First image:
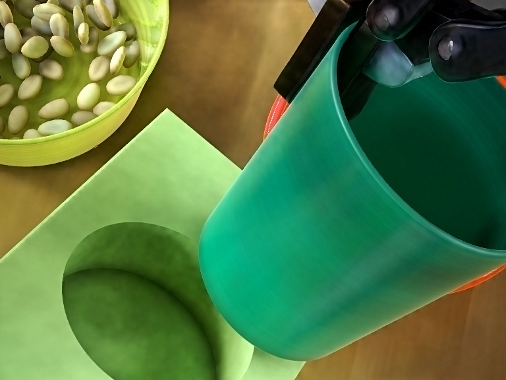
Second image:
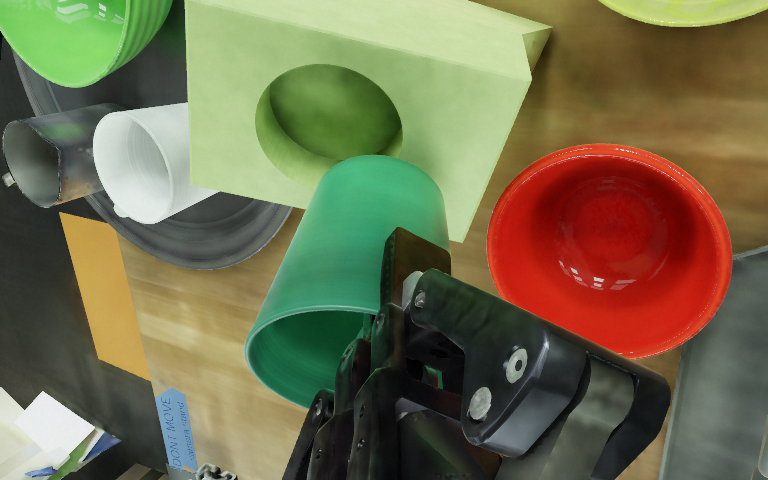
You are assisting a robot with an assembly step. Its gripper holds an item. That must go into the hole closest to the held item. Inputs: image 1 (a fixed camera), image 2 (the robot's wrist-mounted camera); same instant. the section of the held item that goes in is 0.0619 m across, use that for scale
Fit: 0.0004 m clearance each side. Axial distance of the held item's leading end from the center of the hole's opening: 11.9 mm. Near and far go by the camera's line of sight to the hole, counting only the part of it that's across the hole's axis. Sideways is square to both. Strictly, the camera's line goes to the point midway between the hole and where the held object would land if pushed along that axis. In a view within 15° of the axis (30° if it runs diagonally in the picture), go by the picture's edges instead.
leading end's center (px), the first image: (273, 280)
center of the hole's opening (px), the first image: (161, 308)
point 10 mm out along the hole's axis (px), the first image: (176, 290)
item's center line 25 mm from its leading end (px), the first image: (320, 240)
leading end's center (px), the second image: (380, 202)
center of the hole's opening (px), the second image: (328, 133)
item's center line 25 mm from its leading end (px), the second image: (373, 245)
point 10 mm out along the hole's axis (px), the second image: (325, 147)
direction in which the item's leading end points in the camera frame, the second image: [0.10, -0.74, 0.66]
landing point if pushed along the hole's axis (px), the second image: (382, 185)
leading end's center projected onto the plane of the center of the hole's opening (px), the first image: (255, 301)

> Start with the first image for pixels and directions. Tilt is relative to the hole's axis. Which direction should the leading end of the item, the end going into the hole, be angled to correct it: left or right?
right

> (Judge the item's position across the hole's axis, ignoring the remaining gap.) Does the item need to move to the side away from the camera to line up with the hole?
No

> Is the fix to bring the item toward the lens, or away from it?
Toward the lens, 27.9 mm.

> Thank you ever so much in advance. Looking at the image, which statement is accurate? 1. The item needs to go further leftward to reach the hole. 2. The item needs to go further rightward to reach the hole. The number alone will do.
1

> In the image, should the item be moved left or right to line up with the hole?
Left
